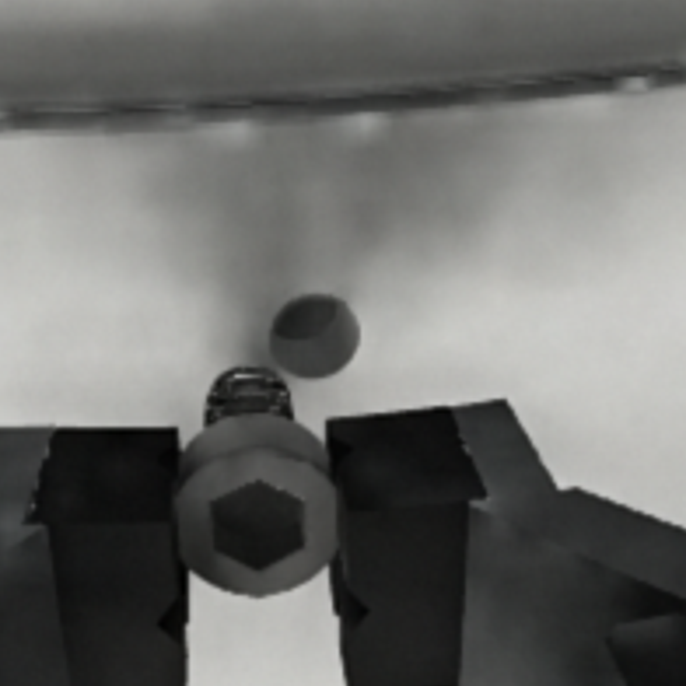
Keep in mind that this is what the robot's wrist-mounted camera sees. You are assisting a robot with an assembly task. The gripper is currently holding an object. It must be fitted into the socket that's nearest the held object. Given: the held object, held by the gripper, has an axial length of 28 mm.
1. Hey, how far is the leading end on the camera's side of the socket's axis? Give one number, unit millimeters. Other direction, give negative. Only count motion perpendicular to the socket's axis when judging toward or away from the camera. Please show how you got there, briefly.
Leading end at (247, 402), socket at (315, 336)
Gap along the axis ≈ 4.3 mm
Pushed straight in, it lands at (244, 388)
Its miss has a component of 25.3 px away from the camera
Scale that way ≈ 9.2 px/mm
Offset = 25.3 / 9.2 = 2.8 mm
Answer: -2.8

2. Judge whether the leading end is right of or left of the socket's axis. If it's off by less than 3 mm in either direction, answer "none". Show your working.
Leading end at (247, 402), socket at (315, 336)
Gap along the axis ≈ 4.3 mm
Pushed straight in, it lands at (244, 388)
Its miss has a component of 84.6 px left
Scale that way ≈ 9.98 px/mm
Offset = 84.6 / 9.98 = 8.5 mm
Answer: left

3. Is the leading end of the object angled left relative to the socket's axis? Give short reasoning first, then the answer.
Leading end at (247, 402)
20 mm back along its center line: (254, 482)
If it were straight, that would be at (268, 484)
The difference has a component of 12.5 px left
At about 12.52 px/mm, that's 12.5 / 12.52 = 1.0 mm
Its tail end leans asin(1.0 / 20) = 3° that way, so its leading end points right
Answer: no

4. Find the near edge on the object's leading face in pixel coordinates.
(233, 364)

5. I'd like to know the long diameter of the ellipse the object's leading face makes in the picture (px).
87

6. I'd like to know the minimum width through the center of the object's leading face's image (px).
78

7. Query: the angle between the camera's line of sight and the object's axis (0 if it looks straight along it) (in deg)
20

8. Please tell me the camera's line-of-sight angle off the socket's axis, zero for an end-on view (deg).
18

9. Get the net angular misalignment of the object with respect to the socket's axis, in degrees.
3
